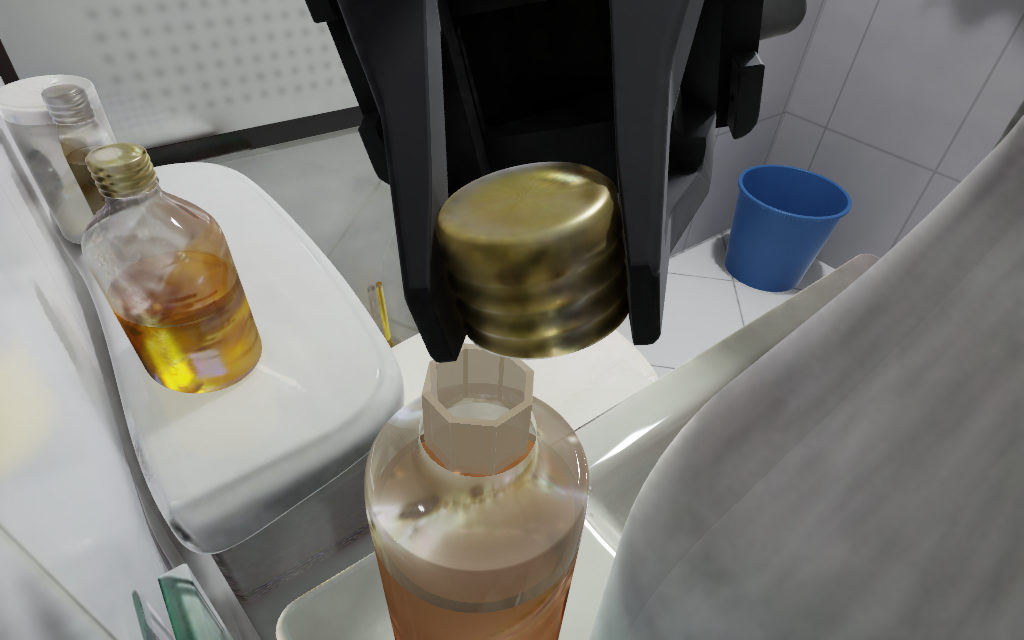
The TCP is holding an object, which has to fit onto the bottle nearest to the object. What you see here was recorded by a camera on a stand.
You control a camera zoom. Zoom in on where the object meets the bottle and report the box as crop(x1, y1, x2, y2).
crop(360, 140, 800, 580)
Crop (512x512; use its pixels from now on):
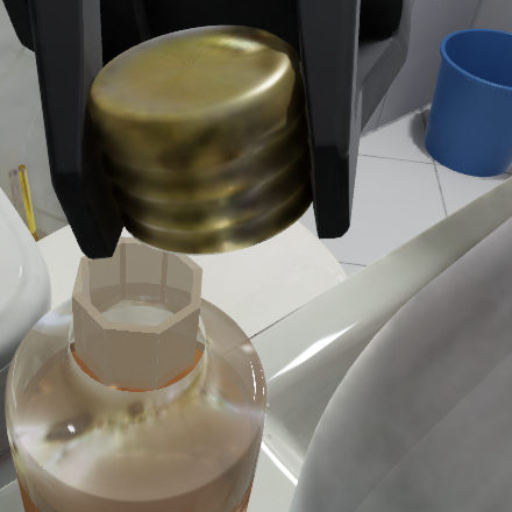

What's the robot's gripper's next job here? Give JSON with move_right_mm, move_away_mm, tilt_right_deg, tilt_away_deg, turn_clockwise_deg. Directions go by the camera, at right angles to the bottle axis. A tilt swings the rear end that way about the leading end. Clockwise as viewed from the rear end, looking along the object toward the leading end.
{"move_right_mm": -10.0, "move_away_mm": 2.8, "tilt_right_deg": 15, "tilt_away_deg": -4, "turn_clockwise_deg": 0}
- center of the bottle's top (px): [139, 281]
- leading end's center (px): [216, 190]
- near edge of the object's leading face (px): [214, 254]
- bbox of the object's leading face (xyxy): [119, 137, 317, 255]
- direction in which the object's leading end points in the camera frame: [0.20, 0.79, 0.58]
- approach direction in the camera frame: [-0.06, 0.75, 0.66]

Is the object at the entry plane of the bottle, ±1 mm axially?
no
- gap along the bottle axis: 21.8 mm
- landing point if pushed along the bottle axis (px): [203, 300]
